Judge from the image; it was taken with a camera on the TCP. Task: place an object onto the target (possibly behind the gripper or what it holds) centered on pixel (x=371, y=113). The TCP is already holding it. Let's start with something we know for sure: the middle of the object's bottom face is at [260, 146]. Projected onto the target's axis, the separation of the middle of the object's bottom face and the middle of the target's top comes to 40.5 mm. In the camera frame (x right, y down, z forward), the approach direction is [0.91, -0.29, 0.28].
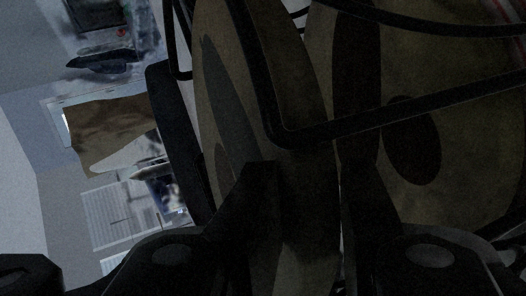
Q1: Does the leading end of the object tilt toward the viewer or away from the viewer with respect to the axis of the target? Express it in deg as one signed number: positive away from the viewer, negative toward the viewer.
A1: 1
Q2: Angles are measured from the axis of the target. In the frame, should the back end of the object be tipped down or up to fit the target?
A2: down
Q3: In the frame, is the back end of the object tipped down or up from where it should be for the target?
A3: up
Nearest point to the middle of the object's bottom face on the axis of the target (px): [261, 149]
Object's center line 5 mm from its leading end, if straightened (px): [245, 151]
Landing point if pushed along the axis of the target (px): [370, 111]
